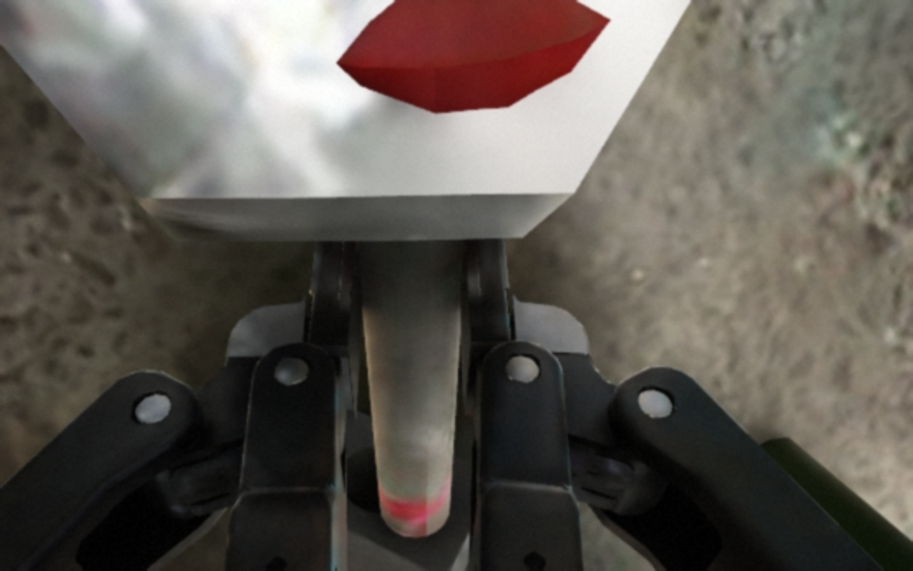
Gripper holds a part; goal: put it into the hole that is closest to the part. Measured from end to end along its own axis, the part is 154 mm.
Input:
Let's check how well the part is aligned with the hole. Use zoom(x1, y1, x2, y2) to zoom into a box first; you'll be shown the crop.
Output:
zoom(300, 291, 580, 571)
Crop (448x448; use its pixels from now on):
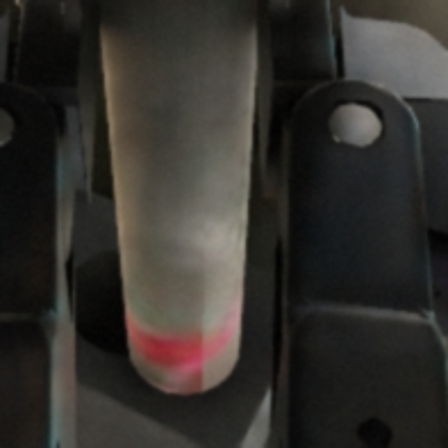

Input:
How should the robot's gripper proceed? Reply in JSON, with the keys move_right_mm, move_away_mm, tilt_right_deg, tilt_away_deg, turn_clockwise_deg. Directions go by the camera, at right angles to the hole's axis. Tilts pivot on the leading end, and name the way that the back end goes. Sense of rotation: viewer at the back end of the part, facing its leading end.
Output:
{"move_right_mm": -10.9, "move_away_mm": 8.1, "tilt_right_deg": 6, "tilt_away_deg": 2, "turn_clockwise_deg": 0}
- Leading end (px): [184, 344]
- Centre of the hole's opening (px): [127, 300]
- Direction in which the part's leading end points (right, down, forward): [-0.02, 0.74, 0.68]
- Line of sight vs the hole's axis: 34°

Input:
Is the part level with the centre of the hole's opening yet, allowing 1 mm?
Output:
Yes
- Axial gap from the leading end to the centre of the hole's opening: 1.0 mm
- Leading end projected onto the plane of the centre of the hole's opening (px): [183, 347]
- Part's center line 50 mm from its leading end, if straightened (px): [215, 154]
